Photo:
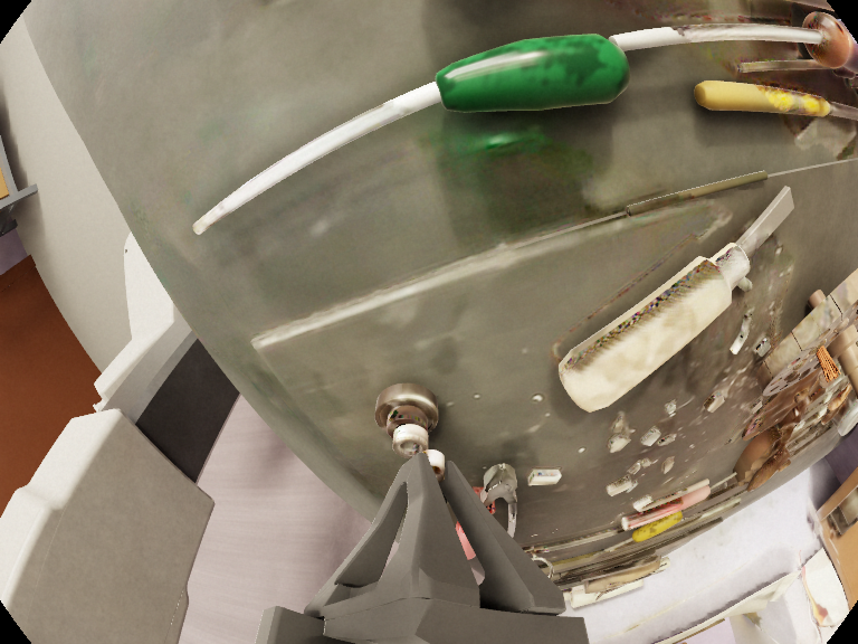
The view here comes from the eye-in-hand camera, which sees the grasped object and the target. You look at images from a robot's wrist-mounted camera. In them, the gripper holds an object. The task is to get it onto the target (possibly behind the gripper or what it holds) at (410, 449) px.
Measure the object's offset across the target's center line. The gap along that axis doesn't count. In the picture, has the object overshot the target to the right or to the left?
It has overshot to the right.
